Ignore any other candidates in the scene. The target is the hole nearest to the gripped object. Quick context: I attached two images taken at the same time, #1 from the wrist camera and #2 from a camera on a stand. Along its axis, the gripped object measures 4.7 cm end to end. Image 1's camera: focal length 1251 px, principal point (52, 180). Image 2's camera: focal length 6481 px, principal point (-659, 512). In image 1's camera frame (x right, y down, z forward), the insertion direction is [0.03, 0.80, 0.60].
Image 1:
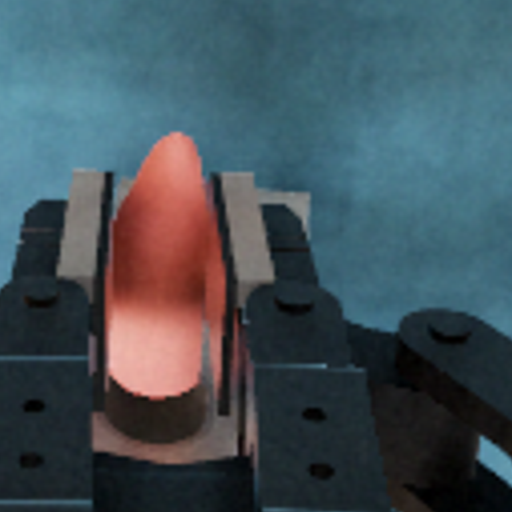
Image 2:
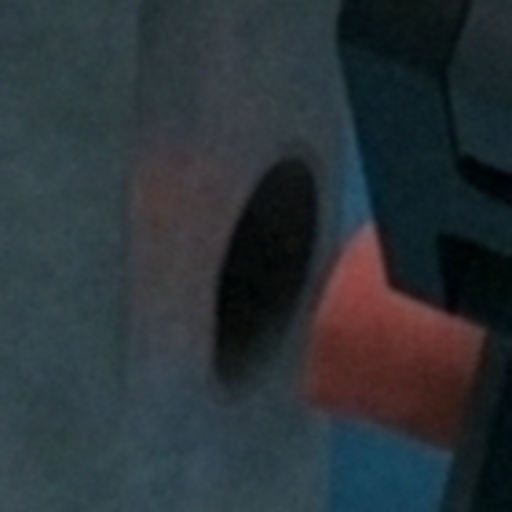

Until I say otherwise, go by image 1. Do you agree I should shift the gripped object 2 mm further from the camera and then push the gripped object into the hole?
No. That move goes the wrong way. Tilt the gripped object's back end 3° nearer to the camera, pivoting on its leading end. Shift the gripped object 2 mm nearer to the camera. Then push it straight in.
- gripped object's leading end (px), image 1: (155, 365)
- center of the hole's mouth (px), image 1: (154, 402)
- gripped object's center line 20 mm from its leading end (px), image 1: (161, 272)
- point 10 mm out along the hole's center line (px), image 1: (156, 361)
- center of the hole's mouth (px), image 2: (265, 270)
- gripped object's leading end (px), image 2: (349, 315)
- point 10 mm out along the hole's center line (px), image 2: (386, 304)
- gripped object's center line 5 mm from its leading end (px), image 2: (409, 336)
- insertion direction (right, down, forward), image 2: [-0.85, -0.28, 0.45]
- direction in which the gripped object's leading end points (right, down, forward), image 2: [-0.84, -0.33, 0.43]
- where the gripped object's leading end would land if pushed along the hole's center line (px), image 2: (265, 291)
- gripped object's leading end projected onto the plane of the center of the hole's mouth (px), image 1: (154, 394)

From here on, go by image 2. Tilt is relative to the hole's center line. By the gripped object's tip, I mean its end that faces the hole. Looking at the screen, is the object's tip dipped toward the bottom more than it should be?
No
